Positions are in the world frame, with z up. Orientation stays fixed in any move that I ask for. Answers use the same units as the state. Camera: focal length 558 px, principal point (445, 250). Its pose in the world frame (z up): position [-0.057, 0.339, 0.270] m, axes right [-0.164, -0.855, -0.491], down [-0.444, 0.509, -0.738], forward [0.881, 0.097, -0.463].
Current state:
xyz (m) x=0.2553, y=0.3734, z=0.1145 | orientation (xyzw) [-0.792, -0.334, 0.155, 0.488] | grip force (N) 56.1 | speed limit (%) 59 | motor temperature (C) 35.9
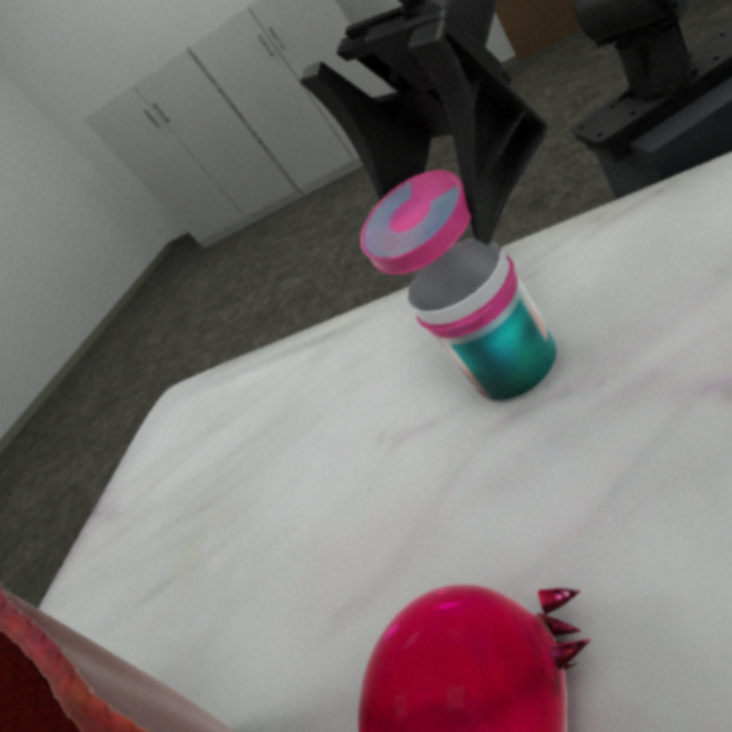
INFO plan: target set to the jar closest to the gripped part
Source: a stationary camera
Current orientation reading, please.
[-0.792, -0.334, 0.155, 0.488]
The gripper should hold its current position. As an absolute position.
x=0.2553, y=0.3734, z=0.1145
